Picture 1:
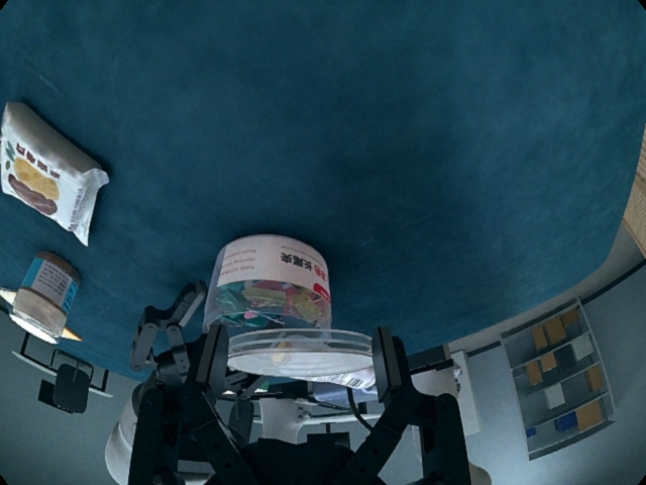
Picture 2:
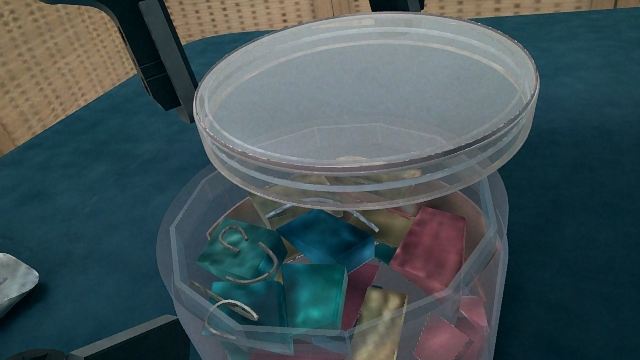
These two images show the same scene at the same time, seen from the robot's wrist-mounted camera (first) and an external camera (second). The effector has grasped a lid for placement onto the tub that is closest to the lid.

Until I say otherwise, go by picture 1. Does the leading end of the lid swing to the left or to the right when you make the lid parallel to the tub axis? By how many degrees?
Right, 1°

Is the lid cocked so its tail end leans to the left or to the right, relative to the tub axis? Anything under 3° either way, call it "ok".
ok

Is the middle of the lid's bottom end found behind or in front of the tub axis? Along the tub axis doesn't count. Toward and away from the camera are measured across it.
In front

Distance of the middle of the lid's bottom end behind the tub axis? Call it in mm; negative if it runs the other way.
-18.5

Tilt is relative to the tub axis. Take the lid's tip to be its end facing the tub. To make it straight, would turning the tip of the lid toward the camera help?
No

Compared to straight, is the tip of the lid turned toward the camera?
Yes
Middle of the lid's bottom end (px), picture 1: [300, 350]
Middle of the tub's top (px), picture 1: [266, 337]
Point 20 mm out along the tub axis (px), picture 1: [265, 362]
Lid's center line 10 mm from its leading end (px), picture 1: [301, 364]
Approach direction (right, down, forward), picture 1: [-0.04, -0.76, 0.64]
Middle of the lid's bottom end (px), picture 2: [359, 104]
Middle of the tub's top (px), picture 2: [325, 199]
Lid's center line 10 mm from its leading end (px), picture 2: [357, 75]
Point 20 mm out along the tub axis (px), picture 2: [314, 138]
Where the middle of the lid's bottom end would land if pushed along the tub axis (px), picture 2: [364, 145]
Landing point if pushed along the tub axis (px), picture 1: [300, 329]
